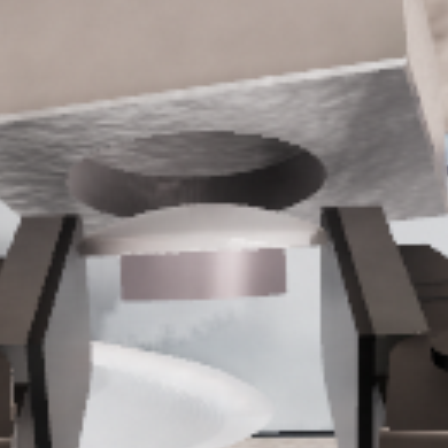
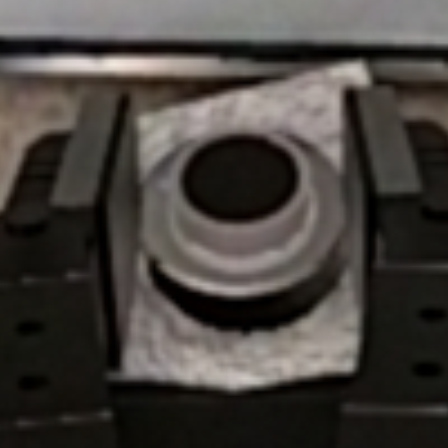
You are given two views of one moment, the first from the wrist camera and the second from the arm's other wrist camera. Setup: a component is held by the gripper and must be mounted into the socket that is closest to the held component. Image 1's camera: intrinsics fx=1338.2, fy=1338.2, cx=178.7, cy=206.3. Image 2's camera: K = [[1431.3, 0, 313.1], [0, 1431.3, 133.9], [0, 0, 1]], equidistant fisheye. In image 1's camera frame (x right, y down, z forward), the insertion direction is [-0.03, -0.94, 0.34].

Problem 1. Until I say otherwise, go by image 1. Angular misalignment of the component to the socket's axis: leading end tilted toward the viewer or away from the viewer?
Toward
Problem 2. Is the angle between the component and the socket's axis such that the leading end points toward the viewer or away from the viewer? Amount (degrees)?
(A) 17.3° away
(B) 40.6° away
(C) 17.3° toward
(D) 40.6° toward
C
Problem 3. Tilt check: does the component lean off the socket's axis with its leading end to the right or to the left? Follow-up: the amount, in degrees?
Left, 0.8°
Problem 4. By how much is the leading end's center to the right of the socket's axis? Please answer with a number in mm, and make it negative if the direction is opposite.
+0.3
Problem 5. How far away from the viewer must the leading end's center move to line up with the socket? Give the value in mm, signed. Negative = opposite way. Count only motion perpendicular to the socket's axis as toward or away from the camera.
+0.6
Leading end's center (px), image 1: [200, 204]
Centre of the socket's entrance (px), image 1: [196, 182]
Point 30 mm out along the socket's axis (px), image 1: [204, 437]
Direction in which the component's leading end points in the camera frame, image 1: [-0.05, -1.00, 0.04]
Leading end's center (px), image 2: [243, 228]
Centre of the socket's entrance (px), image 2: [247, 233]
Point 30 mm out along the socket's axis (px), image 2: [238, 138]
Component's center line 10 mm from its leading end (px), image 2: [240, 181]
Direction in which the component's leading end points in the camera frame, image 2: [0.02, 0.69, 0.72]
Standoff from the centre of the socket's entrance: 3.0 mm
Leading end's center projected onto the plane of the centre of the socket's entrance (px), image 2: [244, 237]
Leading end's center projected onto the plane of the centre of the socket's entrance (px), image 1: [199, 180]
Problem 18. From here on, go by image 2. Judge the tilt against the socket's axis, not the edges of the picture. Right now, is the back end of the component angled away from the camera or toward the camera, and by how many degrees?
Away from the camera, 17.3 degrees
